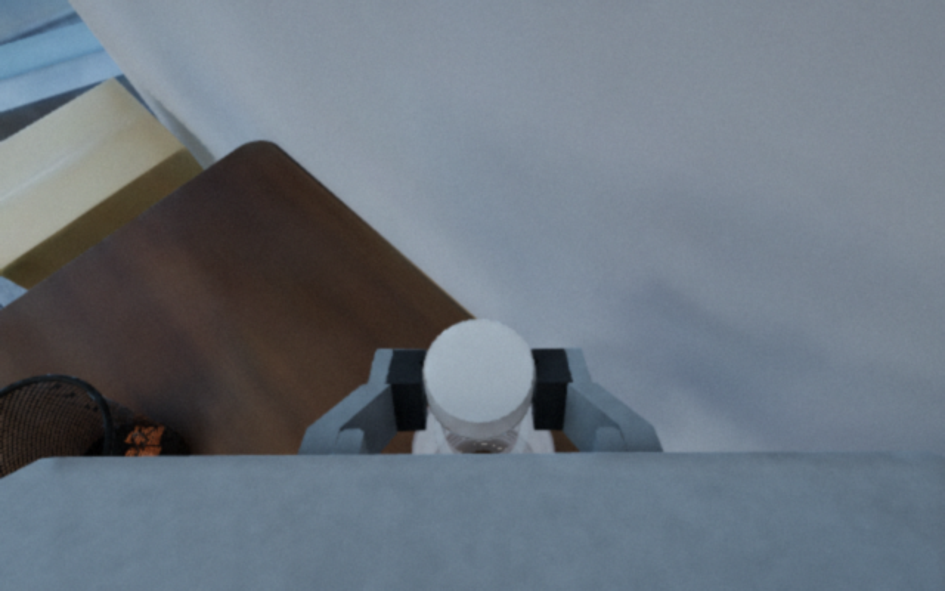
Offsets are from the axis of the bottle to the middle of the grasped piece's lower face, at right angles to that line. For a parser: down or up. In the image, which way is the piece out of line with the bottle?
up
